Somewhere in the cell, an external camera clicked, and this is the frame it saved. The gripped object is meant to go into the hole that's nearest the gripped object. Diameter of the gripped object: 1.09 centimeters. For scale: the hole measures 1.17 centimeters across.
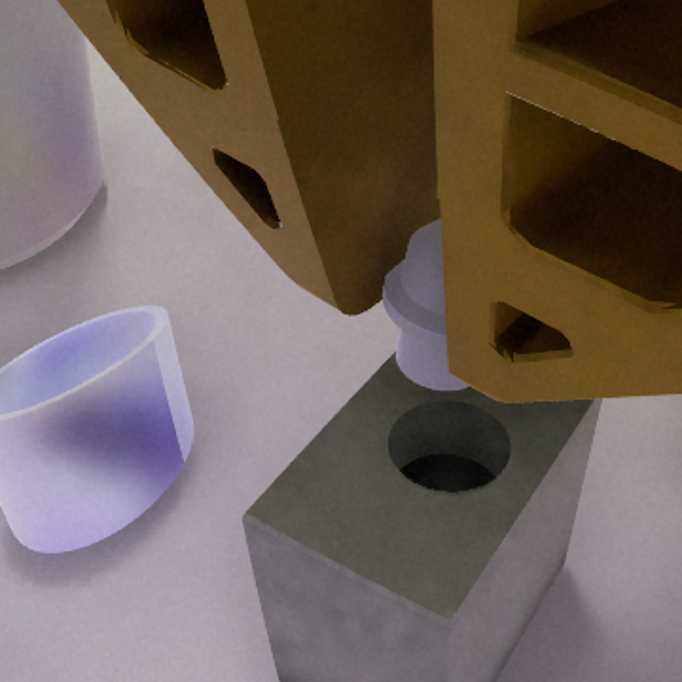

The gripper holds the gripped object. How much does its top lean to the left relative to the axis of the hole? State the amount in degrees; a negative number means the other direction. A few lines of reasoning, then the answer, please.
Bottom at [440, 360]
10 mm back along its center line: [459, 262]
If it were straight, that would be at [447, 262]
The difference has a component of 12.6 px to the right
At about 13.1 px/mm, that's 12.6 / 13.1 = 1.0 mm
Its top leans asin(1.0 / 10) = 6° that way, so its bottom points to the left
Final answer: -6
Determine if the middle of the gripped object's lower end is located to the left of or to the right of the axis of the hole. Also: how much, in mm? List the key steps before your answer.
Bottom at [440, 360], hole at [449, 444]
Gap along the axis ≈ 13.1 mm
Pushed straight in, it lands at [434, 464]
Its miss has a component of 13.9 px to the left
Scale that way ≈ 10.64 px/mm
Offset = 13.9 / 10.64 = 1.3 mm
Final answer: Left, 1.3 mm
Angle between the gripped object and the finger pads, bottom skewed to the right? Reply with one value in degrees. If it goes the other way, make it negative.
0
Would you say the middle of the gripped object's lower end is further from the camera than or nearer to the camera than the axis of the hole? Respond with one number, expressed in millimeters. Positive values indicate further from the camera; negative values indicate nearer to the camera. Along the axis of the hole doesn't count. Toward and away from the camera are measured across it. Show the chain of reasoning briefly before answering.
Bottom at [440, 360], hole at [449, 444]
Gap along the axis ≈ 13.1 mm
Pushed straight in, it lands at [434, 464]
Its miss has a component of 21.6 px nearer to the camera
Scale that way ≈ 7.93 px/mm
Offset = 21.6 / 7.93 = 2.7 mm
Final answer: -2.7
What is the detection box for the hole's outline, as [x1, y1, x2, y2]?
[388, 400, 510, 491]
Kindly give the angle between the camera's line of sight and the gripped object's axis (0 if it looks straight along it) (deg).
49°
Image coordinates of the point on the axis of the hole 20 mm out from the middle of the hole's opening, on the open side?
[462, 275]
